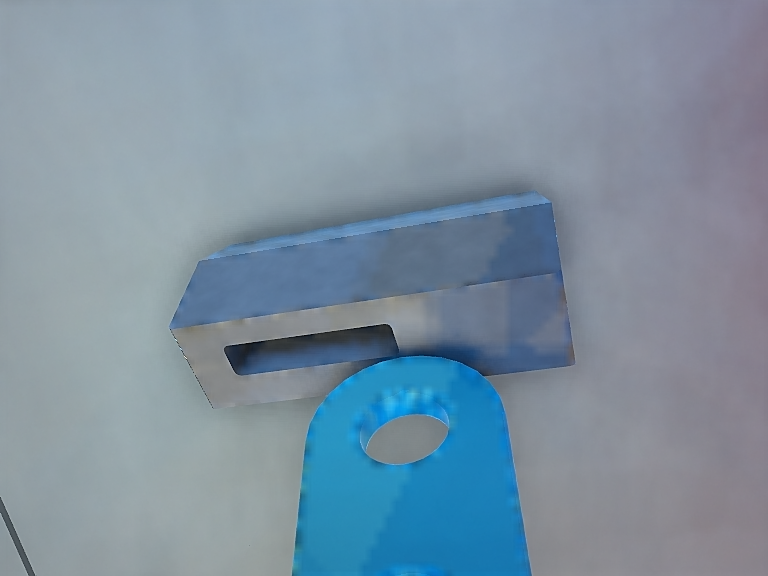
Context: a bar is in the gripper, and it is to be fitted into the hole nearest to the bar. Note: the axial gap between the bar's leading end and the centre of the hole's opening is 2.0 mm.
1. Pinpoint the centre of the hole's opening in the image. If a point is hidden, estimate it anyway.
x=310, y=350

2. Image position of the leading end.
x=404, y=367

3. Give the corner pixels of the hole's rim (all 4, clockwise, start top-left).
x=221, y=346, x=390, y=323, x=400, y=355, x=236, y=376

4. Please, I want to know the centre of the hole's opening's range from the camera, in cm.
15.2 cm

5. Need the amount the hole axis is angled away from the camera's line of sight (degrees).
44°

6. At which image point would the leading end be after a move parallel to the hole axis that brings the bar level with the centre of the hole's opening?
x=405, y=360

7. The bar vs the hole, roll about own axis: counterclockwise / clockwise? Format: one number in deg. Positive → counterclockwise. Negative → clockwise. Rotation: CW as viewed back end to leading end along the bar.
-2

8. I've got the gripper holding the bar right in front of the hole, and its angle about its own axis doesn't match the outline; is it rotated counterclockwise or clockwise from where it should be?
It's rotated 2° clockwise from where it should be.

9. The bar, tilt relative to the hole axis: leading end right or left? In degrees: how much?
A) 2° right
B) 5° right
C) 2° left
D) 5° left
D

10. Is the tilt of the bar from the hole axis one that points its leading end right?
No

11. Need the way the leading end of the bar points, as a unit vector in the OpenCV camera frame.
[0.00, -0.62, 0.79]

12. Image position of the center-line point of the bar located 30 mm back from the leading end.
x=408, y=500
